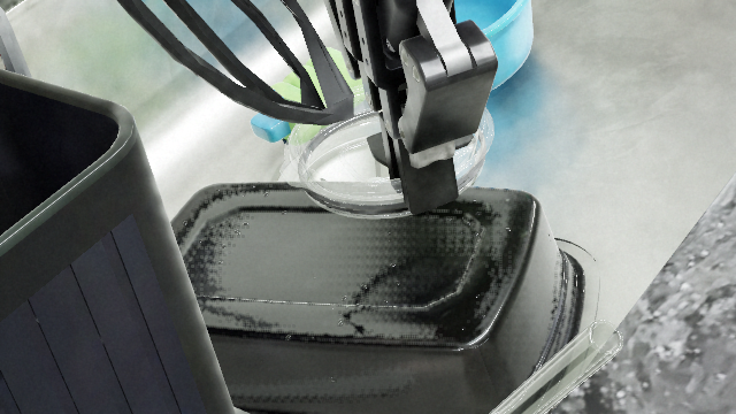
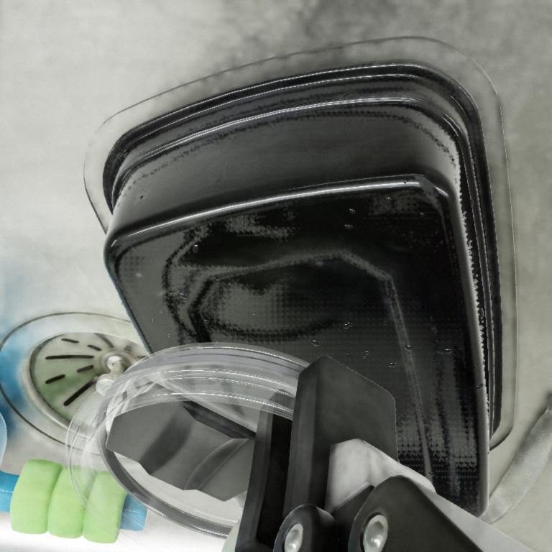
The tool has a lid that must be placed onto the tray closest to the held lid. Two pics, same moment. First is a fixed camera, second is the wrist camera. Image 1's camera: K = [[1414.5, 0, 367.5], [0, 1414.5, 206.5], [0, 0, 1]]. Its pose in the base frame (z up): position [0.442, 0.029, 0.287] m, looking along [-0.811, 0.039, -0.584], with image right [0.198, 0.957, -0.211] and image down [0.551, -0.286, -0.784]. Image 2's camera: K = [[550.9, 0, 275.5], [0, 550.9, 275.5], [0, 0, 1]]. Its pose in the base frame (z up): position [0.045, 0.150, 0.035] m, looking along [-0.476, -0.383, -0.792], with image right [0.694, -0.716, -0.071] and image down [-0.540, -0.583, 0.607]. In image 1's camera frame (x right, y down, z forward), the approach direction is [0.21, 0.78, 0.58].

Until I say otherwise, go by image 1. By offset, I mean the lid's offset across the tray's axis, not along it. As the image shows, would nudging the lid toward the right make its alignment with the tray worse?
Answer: Yes

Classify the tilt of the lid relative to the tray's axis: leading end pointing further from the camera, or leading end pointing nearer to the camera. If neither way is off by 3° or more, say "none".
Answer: none

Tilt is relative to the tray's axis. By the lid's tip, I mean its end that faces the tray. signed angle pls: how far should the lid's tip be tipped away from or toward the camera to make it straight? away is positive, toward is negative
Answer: +2°

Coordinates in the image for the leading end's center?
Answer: (393, 165)

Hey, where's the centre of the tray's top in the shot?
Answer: (325, 254)

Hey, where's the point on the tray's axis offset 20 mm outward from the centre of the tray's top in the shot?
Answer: (314, 219)

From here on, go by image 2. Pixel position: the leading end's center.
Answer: (242, 445)

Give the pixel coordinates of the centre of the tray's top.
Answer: (327, 411)

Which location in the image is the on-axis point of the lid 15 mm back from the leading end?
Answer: (231, 493)

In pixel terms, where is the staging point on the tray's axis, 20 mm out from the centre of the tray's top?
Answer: (328, 458)

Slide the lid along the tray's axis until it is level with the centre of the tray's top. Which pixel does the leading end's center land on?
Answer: (255, 351)

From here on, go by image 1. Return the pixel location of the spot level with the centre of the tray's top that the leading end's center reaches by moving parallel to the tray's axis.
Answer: (409, 232)
